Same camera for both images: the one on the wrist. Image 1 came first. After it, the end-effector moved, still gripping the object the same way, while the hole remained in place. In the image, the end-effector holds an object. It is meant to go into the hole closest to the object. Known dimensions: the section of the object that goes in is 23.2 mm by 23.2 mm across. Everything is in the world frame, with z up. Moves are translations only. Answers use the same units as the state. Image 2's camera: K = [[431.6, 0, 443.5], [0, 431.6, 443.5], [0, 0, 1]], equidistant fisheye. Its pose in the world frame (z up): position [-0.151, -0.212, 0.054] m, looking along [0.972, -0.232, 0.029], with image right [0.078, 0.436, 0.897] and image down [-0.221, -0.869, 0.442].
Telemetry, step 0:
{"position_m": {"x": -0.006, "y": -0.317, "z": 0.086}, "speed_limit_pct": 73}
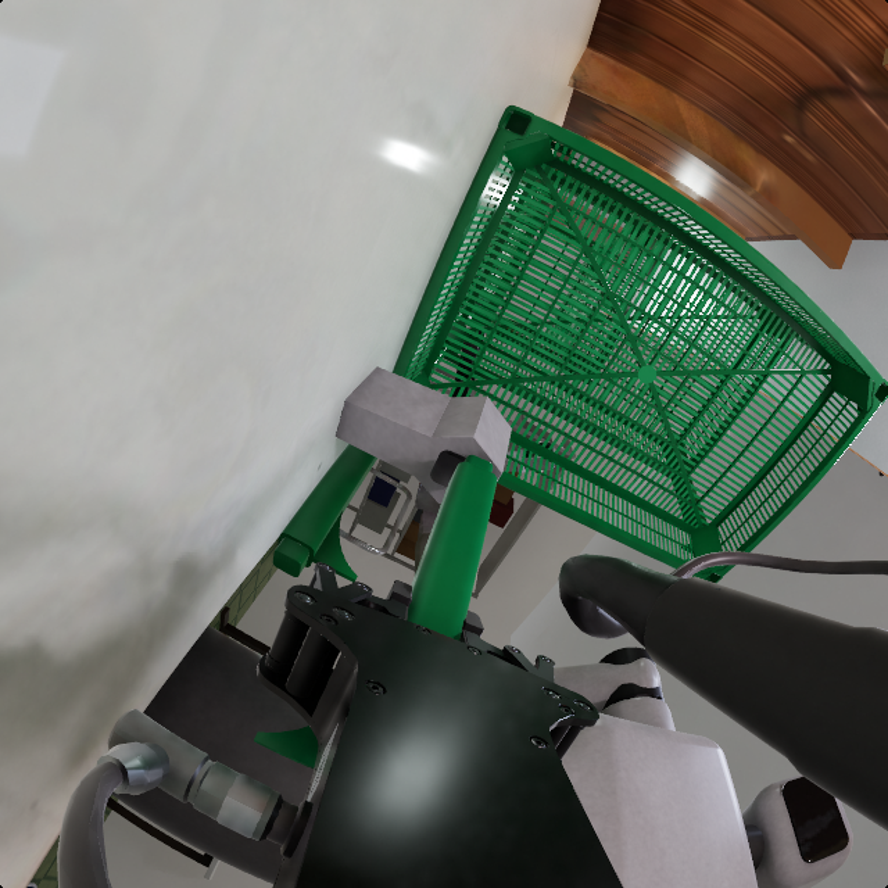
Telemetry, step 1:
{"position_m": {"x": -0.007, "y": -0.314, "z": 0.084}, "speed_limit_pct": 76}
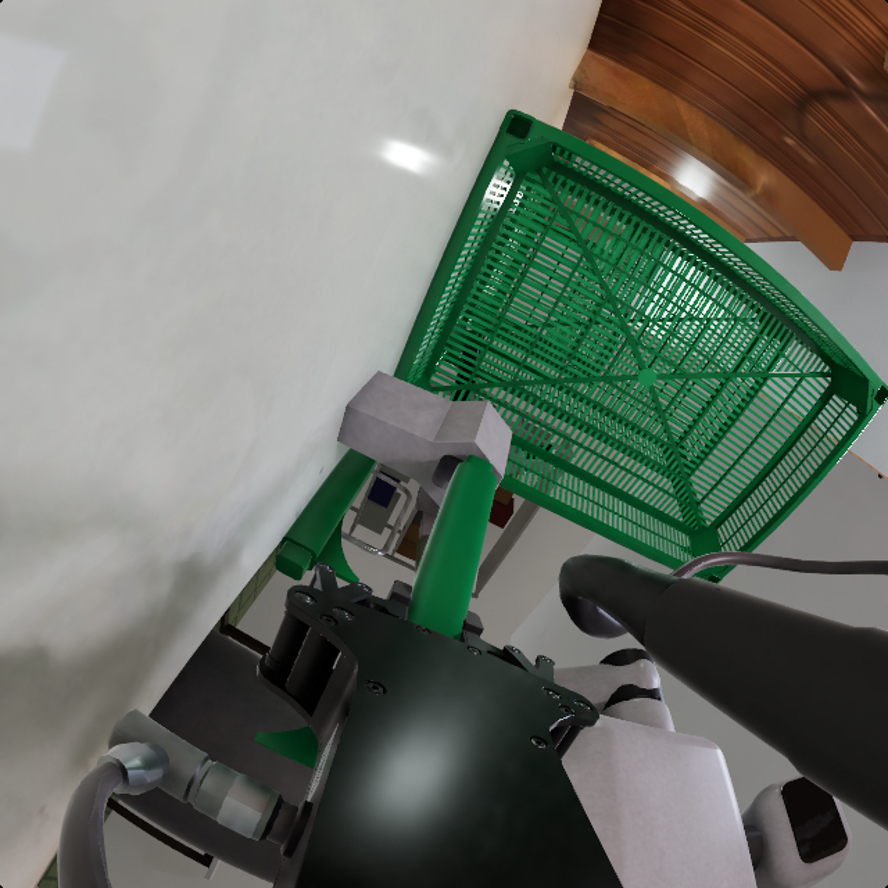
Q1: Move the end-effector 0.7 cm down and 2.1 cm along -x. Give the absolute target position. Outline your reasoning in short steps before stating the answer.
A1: Now at {"x": -0.007, "y": -0.314, "z": 0.084}
Move by {"x": -0.021, "y": 0.000, "z": -0.007}
x: -0.007 - 0.021 = -0.028
y: -0.314 + 0.000 = -0.314
z: 0.084 - 0.007 = 0.077
=> {"x": -0.028, "y": -0.314, "z": 0.077}

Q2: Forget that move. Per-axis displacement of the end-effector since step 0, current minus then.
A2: {"x": -0.001, "y": 0.003, "z": -0.002}

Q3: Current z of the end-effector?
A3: 0.084
